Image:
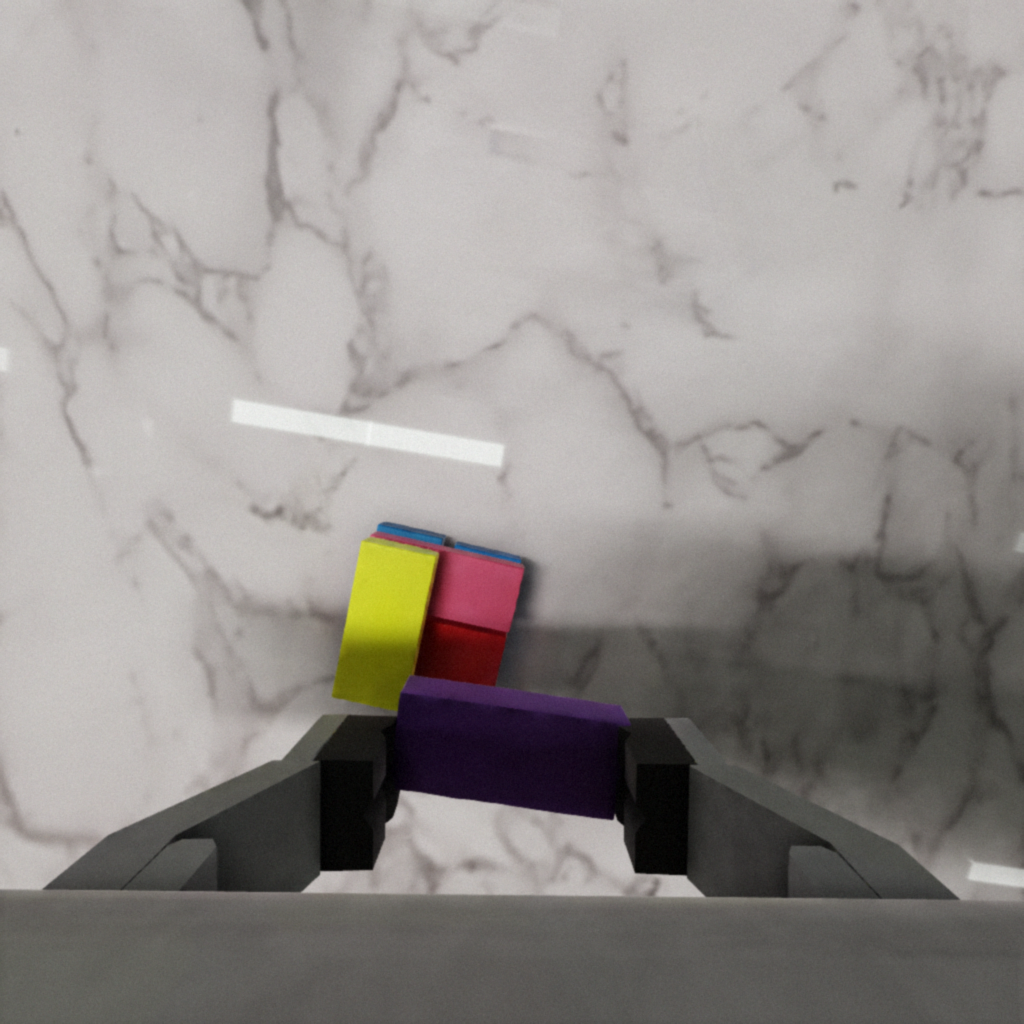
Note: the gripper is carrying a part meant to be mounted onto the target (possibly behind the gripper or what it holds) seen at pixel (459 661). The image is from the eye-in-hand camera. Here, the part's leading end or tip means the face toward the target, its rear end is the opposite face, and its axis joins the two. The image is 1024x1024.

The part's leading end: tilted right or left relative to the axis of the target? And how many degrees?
1 degree right

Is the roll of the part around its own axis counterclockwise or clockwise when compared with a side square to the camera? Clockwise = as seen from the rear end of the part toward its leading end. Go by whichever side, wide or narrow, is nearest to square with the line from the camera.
clockwise

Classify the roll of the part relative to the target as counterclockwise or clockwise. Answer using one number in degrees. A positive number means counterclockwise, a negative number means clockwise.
+4

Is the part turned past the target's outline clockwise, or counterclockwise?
counterclockwise

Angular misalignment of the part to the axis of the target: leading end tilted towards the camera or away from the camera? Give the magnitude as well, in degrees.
0 degrees

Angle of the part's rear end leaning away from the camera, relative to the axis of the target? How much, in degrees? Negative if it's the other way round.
0

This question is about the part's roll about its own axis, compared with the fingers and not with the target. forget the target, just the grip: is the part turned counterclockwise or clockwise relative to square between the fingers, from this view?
clockwise

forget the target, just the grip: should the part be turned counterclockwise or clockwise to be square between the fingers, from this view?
counterclockwise

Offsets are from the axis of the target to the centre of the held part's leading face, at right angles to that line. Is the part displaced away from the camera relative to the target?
No

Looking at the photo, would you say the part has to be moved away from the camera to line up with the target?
Yes
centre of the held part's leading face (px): x=508, y=734
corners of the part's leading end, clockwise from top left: x=408, y=673, x=622, y=704, x=605, y=793, x=396, y=763
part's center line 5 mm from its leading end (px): x=508, y=750
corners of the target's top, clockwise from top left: x=425, y=619, x=507, y=637, x=492, y=703, x=410, y=686
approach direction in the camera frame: [-0.01, -0.10, 0.99]

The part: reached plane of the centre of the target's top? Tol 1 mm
no
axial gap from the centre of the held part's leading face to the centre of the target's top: 33 mm
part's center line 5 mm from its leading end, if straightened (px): x=508, y=751
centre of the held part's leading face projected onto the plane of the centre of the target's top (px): x=508, y=660
